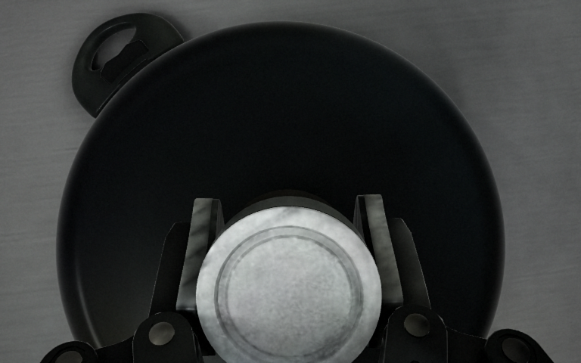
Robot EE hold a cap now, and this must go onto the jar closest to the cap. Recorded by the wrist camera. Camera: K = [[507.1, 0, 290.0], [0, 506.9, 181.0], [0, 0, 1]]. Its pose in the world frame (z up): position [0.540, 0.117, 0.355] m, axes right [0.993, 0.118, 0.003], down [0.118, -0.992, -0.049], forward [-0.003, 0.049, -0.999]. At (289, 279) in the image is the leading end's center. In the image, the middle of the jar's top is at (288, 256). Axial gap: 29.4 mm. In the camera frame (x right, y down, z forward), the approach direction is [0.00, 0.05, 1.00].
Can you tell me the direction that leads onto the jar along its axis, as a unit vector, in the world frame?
[0.00, 0.00, -1.00]
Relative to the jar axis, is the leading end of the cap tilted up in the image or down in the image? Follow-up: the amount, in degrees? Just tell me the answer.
10.9 deg up
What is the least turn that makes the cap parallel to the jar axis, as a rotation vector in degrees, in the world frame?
[-11, -1, 0]
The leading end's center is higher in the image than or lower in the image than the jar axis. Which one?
lower
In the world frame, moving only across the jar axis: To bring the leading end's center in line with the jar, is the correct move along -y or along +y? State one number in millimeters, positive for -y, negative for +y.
-2.4
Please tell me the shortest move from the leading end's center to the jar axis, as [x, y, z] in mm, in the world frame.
[-0.6, 2.4, 0.0]
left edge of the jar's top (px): (220, 256)
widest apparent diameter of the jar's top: 136 px
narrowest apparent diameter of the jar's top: 133 px
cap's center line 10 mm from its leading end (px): (289, 294)
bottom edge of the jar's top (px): (287, 325)
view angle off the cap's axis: 19.0 deg
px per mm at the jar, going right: 3.3
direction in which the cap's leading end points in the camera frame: [0.00, -0.14, 0.99]
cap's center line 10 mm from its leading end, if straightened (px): (289, 285)
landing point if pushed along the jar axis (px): (289, 265)
